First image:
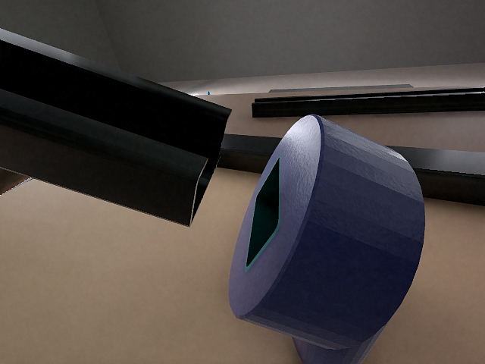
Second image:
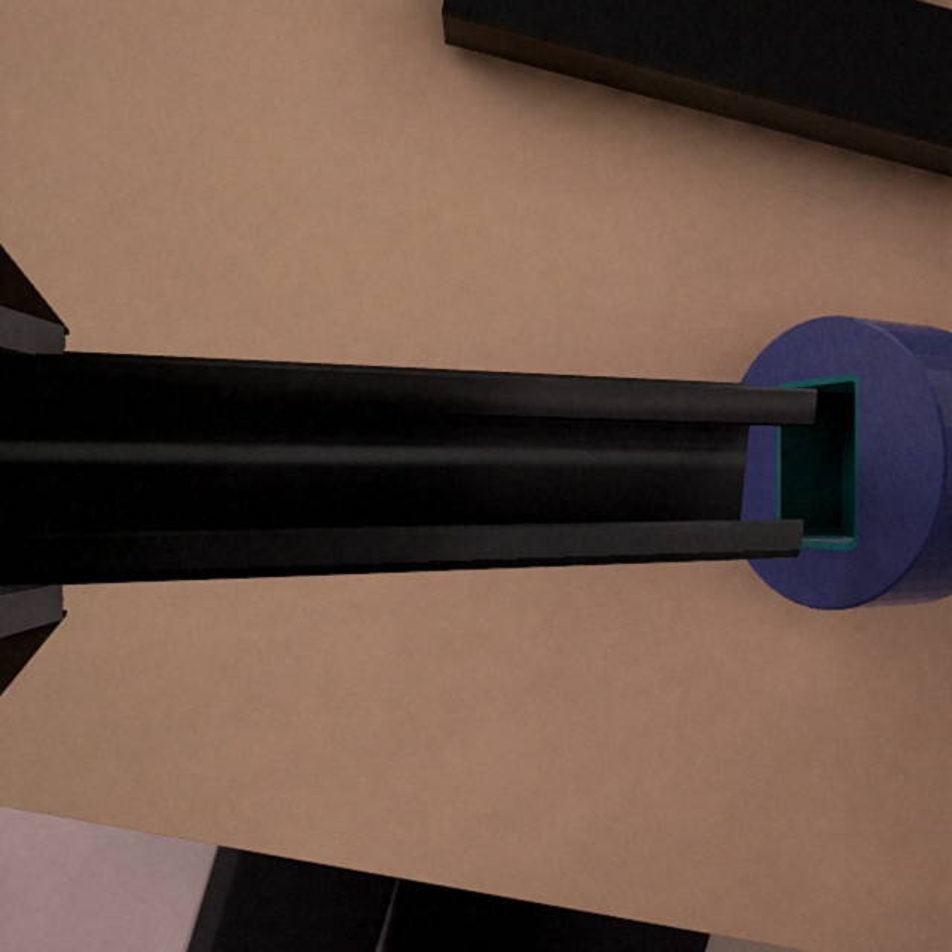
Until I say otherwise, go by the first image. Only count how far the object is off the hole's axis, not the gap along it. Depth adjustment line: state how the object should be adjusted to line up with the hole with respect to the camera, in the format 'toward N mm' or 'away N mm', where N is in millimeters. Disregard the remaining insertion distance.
away 7.7 mm
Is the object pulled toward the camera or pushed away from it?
pulled
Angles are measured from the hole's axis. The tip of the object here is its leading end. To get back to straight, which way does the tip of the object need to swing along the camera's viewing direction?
Away from the camera
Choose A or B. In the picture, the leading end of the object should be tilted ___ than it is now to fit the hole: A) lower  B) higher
A
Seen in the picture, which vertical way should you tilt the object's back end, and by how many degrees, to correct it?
Up, 4°
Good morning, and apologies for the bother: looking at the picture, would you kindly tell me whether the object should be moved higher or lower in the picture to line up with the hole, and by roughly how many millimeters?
Lower, by 7.0 mm
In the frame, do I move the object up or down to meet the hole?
down
